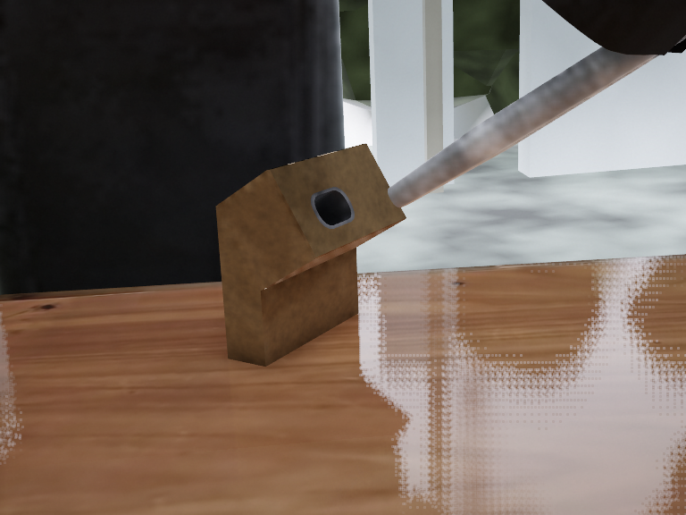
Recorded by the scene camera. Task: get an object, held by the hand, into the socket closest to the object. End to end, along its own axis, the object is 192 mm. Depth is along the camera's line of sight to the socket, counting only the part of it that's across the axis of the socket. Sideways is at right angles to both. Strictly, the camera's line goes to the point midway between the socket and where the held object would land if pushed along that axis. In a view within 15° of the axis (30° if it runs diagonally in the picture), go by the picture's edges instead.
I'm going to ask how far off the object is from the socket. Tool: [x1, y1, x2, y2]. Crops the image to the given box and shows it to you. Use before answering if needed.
[270, 30, 550, 310]
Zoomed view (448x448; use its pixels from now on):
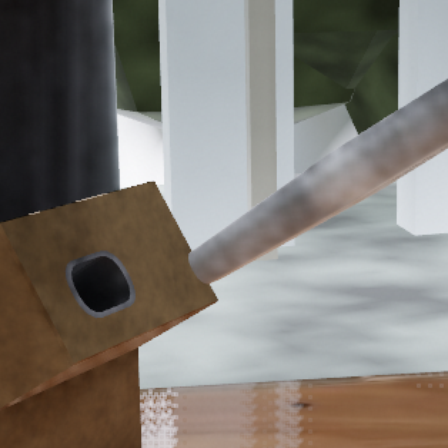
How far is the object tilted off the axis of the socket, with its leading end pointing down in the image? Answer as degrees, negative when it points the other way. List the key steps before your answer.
Leading end at [206, 265]
30 mm back along its center line: [353, 173]
If it were straight, that would be at [354, 176]
The difference has a component of 3.0 px up in the image
At about 6.68 px/mm, that's 3.0 / 6.68 = 0.4 mm
Its back end leans asin(0.4 / 30) = 1° that way, so its leading end points down in the image
Final answer: 1
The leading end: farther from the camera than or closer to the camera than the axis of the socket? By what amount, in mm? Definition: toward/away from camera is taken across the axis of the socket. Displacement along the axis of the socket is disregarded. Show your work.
Leading end at [206, 265], socket at [101, 283]
Gap along the axis ≈ 16.0 mm
Pushed straight in, it lands at [135, 307]
Its miss has a component of 17.0 px farther from the camera
Scale that way ≈ 3.36 px/mm
Offset = 17.0 / 3.36 = 5.1 mm
Final answer: farther, 5.1 mm
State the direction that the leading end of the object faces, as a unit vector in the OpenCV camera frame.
[-0.70, 0.42, 0.58]
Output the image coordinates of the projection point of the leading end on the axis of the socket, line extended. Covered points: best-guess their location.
[171, 239]
